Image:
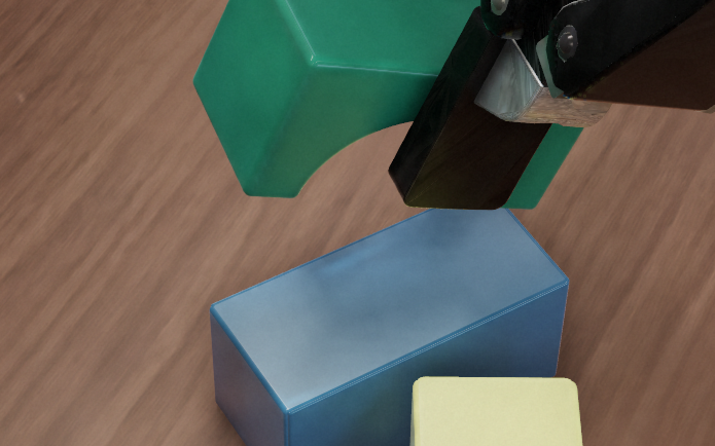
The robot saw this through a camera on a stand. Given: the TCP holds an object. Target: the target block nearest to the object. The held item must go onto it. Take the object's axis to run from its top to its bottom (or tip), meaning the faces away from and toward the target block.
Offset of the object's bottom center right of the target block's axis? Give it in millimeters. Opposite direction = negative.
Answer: -5.3

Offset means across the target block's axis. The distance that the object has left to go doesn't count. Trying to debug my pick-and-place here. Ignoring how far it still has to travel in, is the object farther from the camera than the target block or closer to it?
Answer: Farther

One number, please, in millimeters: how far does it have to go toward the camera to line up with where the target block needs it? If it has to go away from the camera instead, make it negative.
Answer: +12.8 mm

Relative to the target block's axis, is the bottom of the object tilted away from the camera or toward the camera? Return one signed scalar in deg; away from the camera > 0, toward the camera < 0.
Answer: -9

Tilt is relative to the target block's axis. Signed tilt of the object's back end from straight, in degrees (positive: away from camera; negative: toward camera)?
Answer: +9°

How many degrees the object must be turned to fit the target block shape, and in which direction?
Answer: 10° counterclockwise

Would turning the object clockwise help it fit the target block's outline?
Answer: No.

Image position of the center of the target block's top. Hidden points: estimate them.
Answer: (391, 292)

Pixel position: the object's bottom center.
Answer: (366, 149)

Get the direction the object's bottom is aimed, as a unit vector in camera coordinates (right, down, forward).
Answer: [-0.44, 0.69, 0.57]

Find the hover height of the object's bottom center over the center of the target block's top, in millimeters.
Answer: 23.6 mm

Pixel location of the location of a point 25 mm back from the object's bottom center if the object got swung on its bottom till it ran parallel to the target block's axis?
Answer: (369, 45)

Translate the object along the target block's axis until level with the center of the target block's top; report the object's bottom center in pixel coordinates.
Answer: (364, 237)
